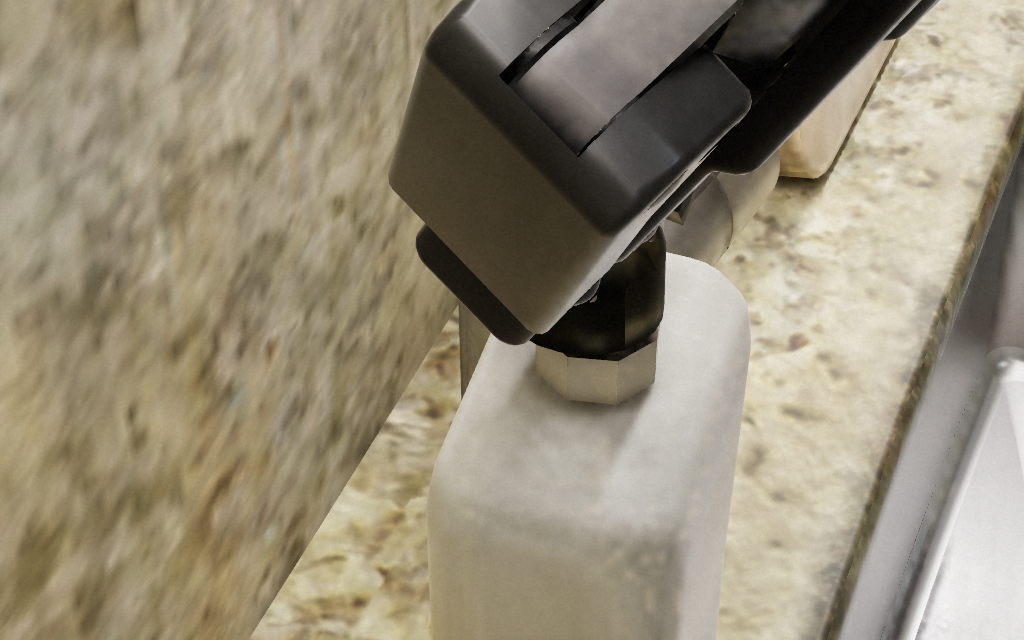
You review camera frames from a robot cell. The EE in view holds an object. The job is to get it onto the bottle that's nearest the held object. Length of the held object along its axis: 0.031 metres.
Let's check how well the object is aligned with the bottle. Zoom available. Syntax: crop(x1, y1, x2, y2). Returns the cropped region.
crop(450, 190, 740, 480)
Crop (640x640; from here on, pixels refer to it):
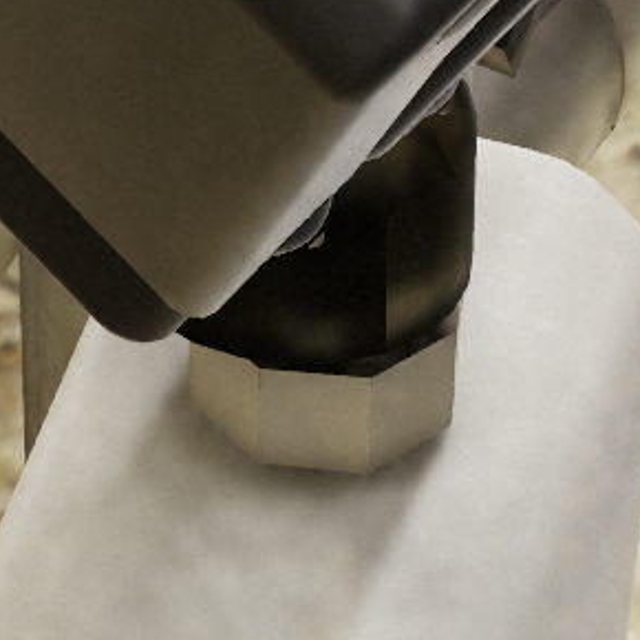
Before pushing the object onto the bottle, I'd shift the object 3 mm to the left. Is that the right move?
No. That move goes the wrong way. Move the object 3 mm to the right. Then slide it straight on.
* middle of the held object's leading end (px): (287, 251)
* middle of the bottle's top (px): (328, 281)
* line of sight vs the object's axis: 49°
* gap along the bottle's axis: 2 mm
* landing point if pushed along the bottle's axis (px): (286, 271)
